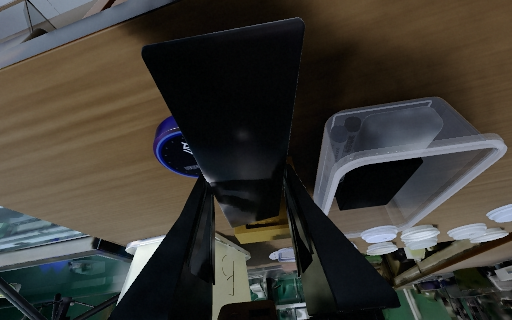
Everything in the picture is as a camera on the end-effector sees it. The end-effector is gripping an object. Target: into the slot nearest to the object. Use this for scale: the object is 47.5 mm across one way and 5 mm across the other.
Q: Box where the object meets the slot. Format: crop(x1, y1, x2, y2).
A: crop(140, 40, 350, 250)
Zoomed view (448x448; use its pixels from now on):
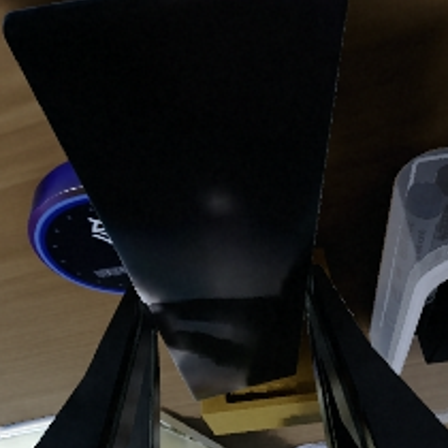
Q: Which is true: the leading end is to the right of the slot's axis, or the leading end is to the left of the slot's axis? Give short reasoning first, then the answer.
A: Leading end at (245, 383), slot at (277, 390)
Gap along the axis ≈ 7.6 mm
Pushed straight in, it lands at (247, 389)
Its miss has a component of 28.0 px to the left
Scale that way ≈ 2.17 px/mm
Offset = 28.0 / 2.17 = 12.9 mm
=> Left
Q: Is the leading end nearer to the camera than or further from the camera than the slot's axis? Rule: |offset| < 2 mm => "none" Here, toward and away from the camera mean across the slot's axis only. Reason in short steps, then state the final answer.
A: Leading end at (245, 383), slot at (277, 390)
Gap along the axis ≈ 7.6 mm
Pushed straight in, it lands at (247, 389)
Its miss has a component of 10.9 px further from the camera
Scale that way ≈ 2.11 px/mm
Offset = 10.9 / 2.11 = 5.2 mm
=> Further
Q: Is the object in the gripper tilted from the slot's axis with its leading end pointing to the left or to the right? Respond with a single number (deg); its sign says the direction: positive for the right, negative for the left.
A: -4
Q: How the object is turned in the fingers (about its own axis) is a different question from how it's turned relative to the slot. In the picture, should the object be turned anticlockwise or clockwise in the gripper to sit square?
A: clockwise
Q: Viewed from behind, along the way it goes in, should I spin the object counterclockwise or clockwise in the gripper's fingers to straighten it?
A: clockwise
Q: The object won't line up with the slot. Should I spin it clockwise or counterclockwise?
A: Spin it 10° clockwise.
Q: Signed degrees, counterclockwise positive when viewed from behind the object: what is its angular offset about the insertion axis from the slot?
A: +10
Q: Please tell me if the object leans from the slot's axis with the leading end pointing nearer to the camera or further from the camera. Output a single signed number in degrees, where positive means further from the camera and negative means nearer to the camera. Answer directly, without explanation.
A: 5
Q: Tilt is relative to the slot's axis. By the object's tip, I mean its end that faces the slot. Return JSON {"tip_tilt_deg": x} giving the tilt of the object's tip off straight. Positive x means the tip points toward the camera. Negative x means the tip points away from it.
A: {"tip_tilt_deg": -5}
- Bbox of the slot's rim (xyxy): [224, 378, 331, 403]
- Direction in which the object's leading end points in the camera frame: [0.04, 0.52, 0.85]
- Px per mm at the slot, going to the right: 2.2
